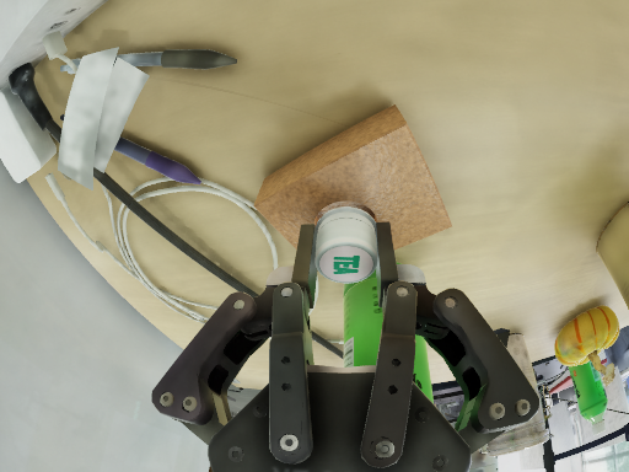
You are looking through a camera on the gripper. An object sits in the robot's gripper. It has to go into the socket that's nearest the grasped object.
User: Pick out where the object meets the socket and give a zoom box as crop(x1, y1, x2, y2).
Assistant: crop(280, 130, 460, 310)
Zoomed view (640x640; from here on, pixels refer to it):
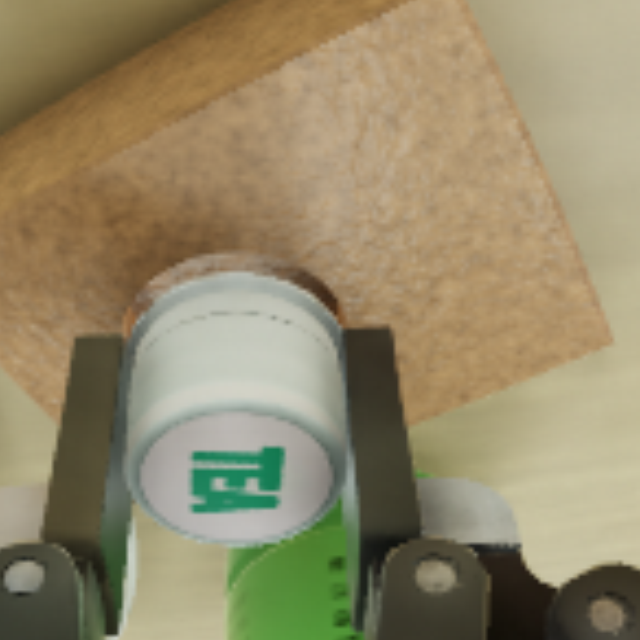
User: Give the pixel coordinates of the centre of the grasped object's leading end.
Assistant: (236, 361)
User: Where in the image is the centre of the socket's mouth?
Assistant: (235, 344)
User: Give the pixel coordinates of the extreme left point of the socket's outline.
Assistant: (121, 346)
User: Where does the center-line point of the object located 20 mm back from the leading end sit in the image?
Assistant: (236, 461)
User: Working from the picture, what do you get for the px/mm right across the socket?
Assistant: 6.0
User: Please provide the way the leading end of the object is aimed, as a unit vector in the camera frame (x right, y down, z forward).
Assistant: [0.08, -0.67, 0.73]
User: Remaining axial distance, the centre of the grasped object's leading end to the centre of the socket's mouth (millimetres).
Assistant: 16.0 mm
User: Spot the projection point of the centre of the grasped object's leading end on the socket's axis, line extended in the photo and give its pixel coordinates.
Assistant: (236, 413)
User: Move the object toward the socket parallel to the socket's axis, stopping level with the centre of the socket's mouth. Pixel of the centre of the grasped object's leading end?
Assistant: (235, 293)
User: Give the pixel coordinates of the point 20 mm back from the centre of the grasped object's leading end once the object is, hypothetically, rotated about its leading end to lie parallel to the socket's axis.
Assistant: (237, 462)
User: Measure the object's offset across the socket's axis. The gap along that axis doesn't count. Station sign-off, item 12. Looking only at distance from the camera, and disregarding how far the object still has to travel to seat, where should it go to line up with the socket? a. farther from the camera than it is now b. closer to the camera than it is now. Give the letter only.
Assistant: a
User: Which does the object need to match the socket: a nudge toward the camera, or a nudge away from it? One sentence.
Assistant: It needs a nudge away from the camera.
